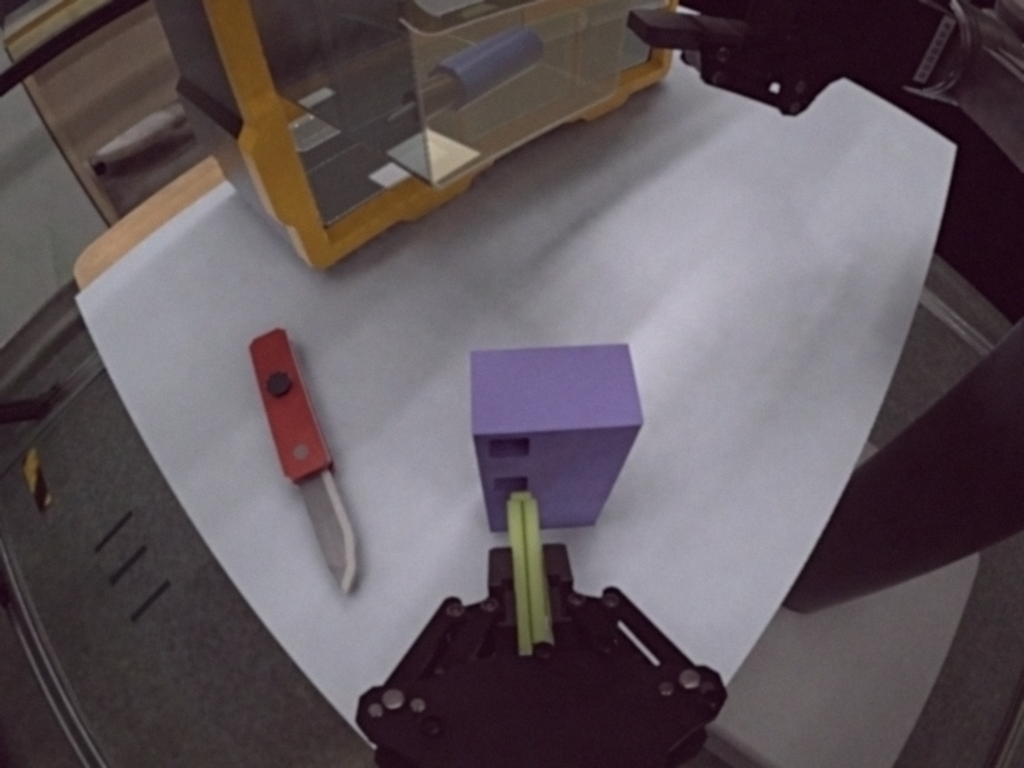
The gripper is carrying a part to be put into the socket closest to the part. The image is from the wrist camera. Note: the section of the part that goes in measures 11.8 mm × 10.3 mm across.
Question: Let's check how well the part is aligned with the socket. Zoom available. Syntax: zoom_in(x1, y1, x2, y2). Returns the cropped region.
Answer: zoom_in(470, 430, 660, 620)
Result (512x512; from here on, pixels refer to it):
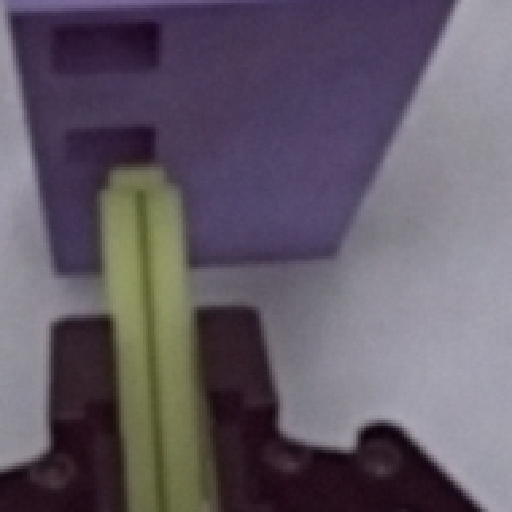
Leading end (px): (136, 177)
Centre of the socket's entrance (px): (109, 145)
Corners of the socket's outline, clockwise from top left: (60, 129), (156, 124), (155, 160), (64, 165)
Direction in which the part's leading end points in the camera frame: [-0.06, -0.87, 0.50]
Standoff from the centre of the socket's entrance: 2.3 mm
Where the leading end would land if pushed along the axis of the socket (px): (135, 161)
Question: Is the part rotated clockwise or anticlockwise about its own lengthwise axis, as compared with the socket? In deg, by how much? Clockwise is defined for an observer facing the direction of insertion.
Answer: 0 degrees
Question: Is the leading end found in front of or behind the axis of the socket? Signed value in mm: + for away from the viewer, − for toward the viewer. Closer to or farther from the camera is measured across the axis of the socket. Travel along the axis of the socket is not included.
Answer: 6.6
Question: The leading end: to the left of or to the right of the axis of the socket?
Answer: Right
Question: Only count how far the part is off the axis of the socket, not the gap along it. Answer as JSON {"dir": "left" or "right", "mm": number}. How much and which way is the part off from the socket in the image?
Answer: {"dir": "right", "mm": 3.3}
